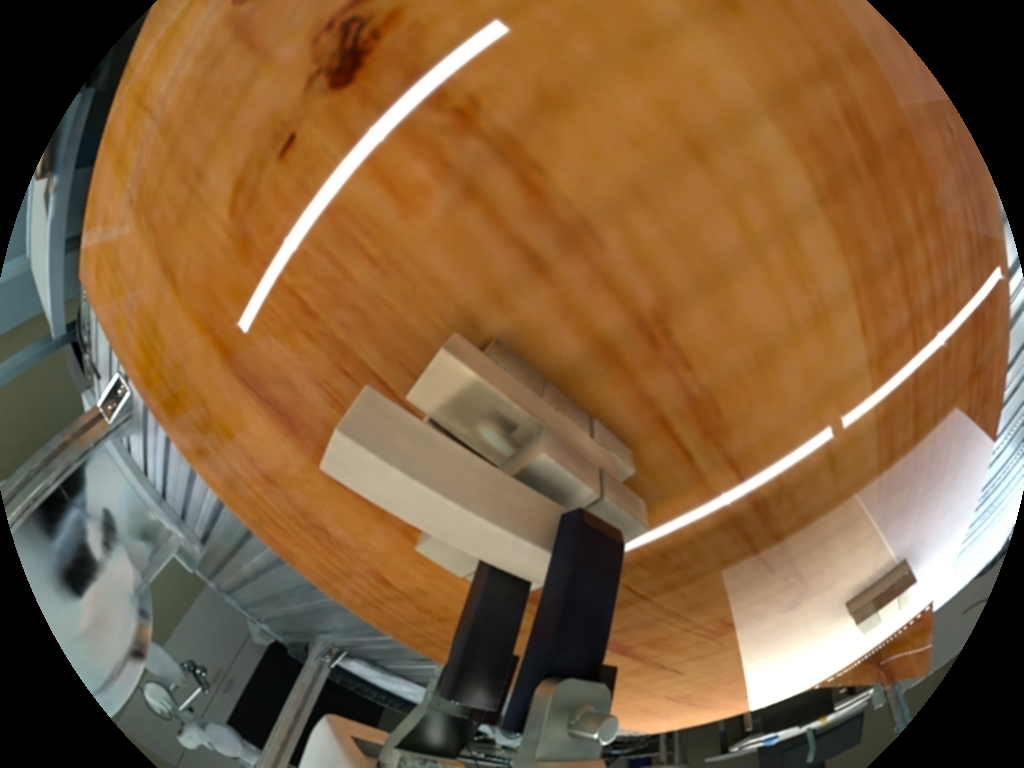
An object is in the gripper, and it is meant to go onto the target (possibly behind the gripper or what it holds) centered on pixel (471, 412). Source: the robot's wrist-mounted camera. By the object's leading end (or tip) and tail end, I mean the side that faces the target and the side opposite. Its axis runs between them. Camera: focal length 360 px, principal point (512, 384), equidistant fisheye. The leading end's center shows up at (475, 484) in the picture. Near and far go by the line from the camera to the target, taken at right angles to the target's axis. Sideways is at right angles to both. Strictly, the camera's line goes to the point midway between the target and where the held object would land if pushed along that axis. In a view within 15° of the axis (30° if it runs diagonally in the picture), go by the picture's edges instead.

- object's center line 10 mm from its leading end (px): (464, 516)
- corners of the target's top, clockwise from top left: (441, 345), (544, 425), (497, 468), (403, 398)
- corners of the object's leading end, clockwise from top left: (367, 382), (605, 528), (551, 546), (344, 427)
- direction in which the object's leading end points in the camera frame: [0.22, -0.65, 0.73]
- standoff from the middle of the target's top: 25 mm
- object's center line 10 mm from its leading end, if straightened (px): (466, 510)
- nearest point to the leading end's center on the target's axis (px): (447, 461)
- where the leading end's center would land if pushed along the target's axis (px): (494, 432)
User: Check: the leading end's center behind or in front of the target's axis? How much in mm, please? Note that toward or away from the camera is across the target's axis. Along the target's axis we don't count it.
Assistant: 4 mm behind
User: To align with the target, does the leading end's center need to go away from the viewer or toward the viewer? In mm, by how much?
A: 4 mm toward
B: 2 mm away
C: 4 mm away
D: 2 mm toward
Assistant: A
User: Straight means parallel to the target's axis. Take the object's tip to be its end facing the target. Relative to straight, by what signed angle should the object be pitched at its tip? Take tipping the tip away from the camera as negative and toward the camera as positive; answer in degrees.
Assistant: -15.0°
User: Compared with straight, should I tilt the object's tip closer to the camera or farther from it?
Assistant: Farther from the camera.
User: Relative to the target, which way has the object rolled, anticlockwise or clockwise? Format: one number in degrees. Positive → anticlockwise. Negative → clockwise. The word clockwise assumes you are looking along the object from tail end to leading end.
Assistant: -0.7
